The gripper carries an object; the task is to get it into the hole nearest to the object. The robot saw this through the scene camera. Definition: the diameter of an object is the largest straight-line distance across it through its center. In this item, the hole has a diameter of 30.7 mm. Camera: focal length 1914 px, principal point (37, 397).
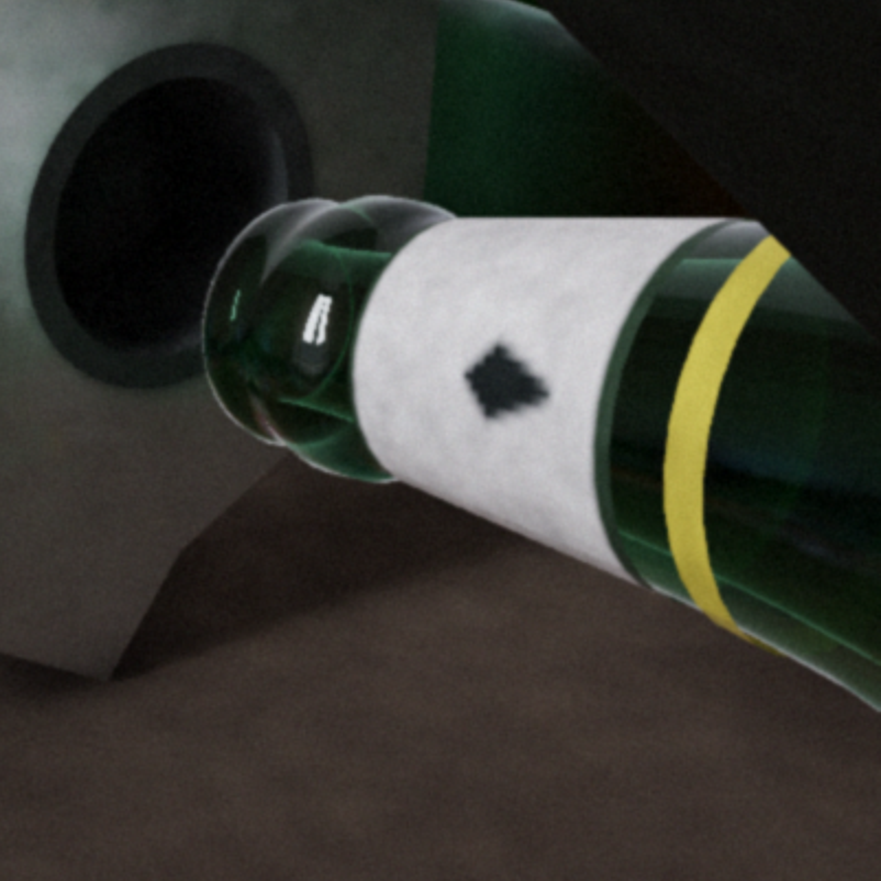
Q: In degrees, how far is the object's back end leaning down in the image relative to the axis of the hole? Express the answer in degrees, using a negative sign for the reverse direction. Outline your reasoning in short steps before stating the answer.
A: Leading end at (286, 319)
50 mm back along its center line: (676, 402)
If it were straight, that would be at (646, 486)
The difference has a component of 88.5 px up in the image
At about 11.41 px/mm, that's 88.5 / 11.41 = 7.8 mm
Its back end leans asin(7.8 / 50) = 9° that way, so its leading end points down in the image
Answer: -9
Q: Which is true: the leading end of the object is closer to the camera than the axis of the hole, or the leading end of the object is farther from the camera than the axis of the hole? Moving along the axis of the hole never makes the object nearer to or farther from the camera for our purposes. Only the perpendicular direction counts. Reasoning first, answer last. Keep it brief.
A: Leading end at (286, 319), hole at (175, 220)
Gap along the axis ≈ 6.5 mm
Pushed straight in, it lands at (249, 302)
Its miss has a component of 101.6 px farther from the camera
Scale that way ≈ 6.88 px/mm
Offset = 101.6 / 6.88 = 14.8 mm
Answer: farther
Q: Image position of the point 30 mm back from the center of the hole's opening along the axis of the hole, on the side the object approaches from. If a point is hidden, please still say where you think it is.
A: (363, 301)
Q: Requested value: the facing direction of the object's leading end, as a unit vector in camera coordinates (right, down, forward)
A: [-0.58, -0.18, 0.79]
